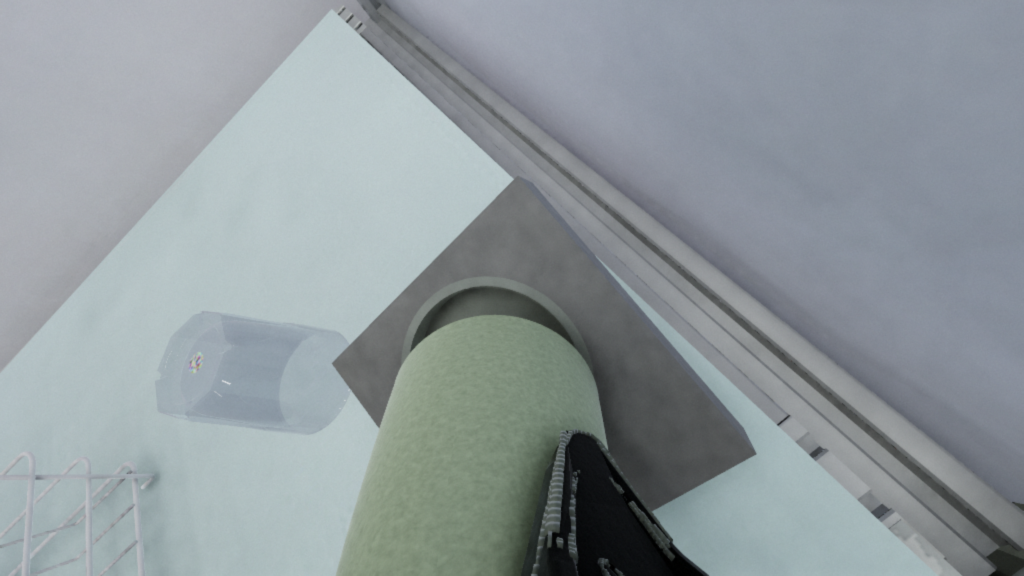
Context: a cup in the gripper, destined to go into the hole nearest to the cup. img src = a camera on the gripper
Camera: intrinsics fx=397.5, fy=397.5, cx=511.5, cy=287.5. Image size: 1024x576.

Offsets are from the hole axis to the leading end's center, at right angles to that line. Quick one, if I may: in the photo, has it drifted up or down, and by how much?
Down, 6.4 mm
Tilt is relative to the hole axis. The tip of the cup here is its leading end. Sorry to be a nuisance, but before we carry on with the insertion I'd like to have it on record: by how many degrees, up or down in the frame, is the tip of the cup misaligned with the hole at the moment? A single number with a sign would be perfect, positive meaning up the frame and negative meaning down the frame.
+9°
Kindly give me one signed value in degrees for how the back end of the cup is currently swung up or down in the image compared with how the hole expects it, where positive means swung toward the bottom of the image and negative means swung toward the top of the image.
+9°
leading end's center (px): (495, 411)
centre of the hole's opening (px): (490, 379)
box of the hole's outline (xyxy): [408, 286, 584, 468]
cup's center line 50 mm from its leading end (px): (488, 515)
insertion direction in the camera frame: [0.32, -0.12, 0.94]
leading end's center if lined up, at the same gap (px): (475, 392)
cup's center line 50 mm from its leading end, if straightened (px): (431, 484)
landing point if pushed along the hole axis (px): (508, 395)
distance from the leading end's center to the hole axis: 10.8 mm
